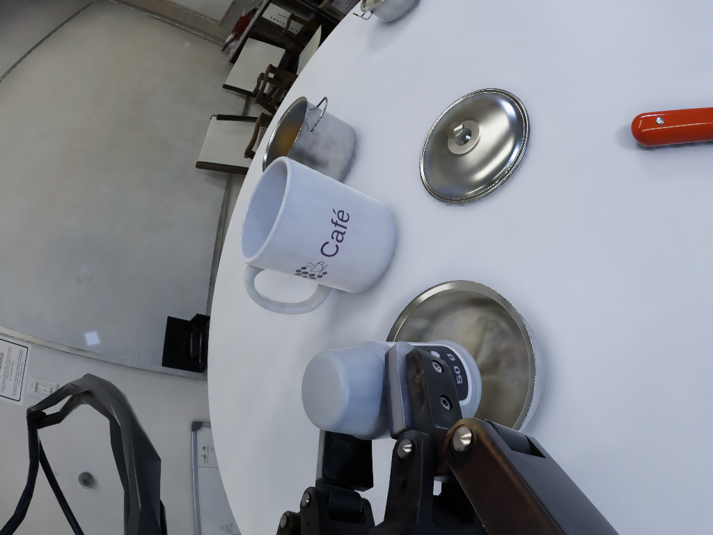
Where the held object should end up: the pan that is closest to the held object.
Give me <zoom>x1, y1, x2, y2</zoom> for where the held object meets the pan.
<zoom>210, 105, 640, 535</zoom>
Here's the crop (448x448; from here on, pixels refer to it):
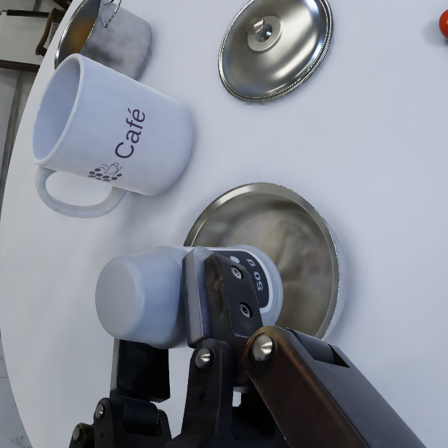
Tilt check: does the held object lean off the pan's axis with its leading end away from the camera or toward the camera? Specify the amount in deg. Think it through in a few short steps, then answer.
If it were straight, the held object would be seen about 37° from end-on
It's seen about 36° from end-on
Its back end leans 37 - 36 = 1° toward the camera, so its leading end points away from the camera
Final answer: 1° away
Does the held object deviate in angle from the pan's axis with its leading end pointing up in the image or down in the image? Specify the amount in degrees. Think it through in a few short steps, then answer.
Leading end at [241, 294]
50 mm back along its center line: [159, 297]
If it were straight, that would be at [159, 292]
The difference has a component of 5.1 px down in the image
At about 2.69 px/mm, that's 5.1 / 2.69 = 1.9 mm
Its back end leans asin(1.9 / 50) = 2° that way, so its leading end points up in the image
Final answer: 2° up
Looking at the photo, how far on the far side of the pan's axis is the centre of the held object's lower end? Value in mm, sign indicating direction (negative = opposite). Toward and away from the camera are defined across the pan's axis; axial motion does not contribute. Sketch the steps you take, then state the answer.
Leading end at [241, 294], pan at [245, 280]
Gap along the axis ≈ 8.4 mm
Pushed straight in, it lands at [252, 294]
Its miss has a component of 7.7 px toward the camera
Scale that way ≈ 1.66 px/mm
Offset = 7.7 / 1.66 = 4.6 mm
Final answer: -4.6
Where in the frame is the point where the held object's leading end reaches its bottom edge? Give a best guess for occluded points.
[239, 342]
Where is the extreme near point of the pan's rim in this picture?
[336, 278]
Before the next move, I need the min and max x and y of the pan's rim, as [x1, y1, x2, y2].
[177, 185, 336, 376]
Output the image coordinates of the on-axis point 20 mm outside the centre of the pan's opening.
[218, 279]
